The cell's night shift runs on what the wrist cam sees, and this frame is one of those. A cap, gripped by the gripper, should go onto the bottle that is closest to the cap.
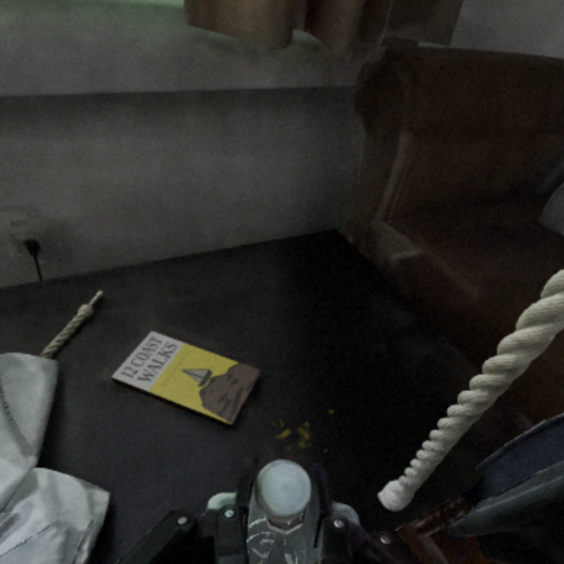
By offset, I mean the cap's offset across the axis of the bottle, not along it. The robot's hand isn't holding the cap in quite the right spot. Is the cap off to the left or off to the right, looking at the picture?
It's off to the left.
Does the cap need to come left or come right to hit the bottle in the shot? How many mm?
Right, 4 mm
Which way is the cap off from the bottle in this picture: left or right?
left
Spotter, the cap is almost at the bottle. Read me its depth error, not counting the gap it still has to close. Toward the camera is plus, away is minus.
-5 mm
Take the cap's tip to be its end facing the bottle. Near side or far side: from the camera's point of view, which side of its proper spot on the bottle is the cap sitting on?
Far side
